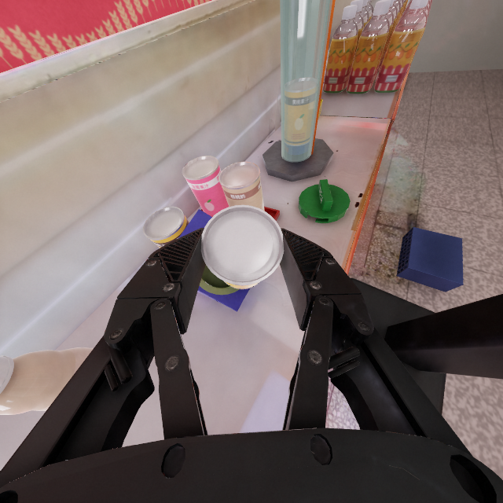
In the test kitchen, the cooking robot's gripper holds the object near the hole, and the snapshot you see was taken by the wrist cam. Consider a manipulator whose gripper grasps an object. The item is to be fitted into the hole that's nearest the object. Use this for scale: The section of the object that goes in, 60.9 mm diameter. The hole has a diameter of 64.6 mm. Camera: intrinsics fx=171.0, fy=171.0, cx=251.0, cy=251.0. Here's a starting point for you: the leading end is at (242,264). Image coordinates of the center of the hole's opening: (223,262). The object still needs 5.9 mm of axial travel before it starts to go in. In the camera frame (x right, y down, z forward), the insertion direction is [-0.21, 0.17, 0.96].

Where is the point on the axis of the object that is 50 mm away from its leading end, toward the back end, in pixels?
(242,255)
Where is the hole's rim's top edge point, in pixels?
(223,237)
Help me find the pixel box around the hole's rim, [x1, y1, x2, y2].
[196, 237, 248, 288]
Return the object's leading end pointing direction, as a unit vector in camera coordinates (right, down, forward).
[-0.05, 0.25, 0.97]
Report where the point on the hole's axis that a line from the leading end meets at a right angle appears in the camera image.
(223,261)
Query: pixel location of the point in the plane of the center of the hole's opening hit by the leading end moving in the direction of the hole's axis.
(241,265)
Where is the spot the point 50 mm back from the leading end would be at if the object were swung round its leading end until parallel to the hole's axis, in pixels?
(250,259)
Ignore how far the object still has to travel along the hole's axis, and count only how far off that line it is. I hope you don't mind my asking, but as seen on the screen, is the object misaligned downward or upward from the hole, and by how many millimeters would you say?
Downward, 3 mm
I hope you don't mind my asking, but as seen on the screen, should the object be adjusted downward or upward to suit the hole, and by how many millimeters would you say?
Upward, 3 mm
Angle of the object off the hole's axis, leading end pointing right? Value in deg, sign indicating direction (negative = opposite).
9
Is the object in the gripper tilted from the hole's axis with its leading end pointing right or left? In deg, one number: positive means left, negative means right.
-9
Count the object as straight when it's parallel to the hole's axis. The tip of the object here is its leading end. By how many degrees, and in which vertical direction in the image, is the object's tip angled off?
4° down
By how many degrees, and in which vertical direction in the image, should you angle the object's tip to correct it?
4° up
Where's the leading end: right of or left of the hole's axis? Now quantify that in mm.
Right, 24 mm
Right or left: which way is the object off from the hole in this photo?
It's off to the right.
